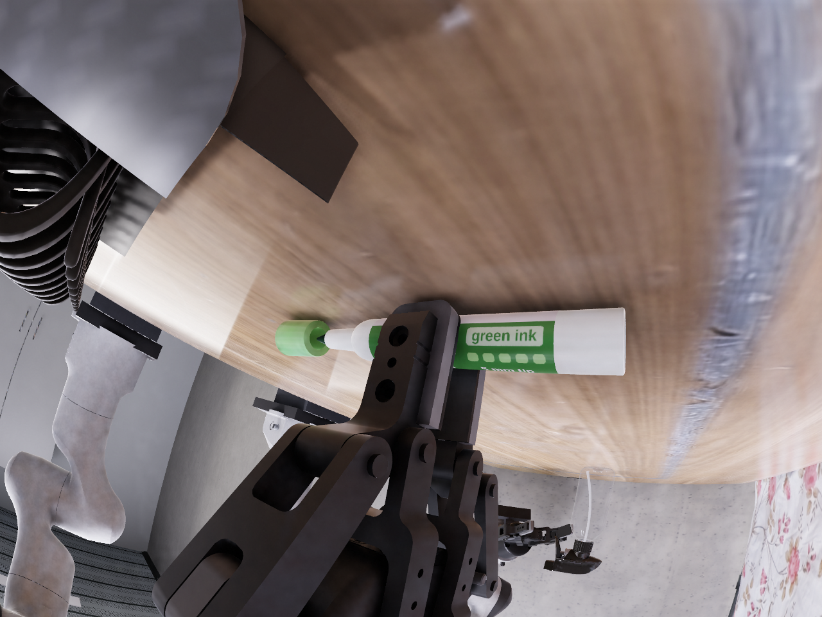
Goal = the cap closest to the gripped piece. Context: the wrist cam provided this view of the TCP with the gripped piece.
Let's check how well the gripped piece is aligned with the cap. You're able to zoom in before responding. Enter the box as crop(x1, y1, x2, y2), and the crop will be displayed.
crop(280, 270, 380, 370)
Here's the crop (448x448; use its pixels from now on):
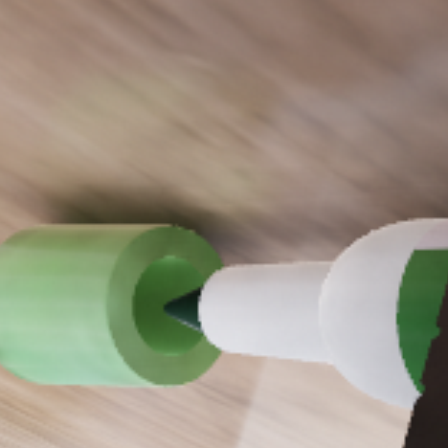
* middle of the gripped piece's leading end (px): (175, 308)
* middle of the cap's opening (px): (172, 306)
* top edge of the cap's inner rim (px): (172, 256)
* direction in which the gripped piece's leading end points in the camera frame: [-0.82, 0.04, 0.57]
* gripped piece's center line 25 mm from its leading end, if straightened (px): (354, 309)
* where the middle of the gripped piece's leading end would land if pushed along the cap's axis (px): (168, 308)

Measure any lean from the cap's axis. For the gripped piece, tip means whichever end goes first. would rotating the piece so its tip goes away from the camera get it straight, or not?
yes

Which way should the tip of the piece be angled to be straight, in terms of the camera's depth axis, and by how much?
Away from the camera, 3°

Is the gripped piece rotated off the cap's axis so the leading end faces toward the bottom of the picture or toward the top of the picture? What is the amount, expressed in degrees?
up, 1°
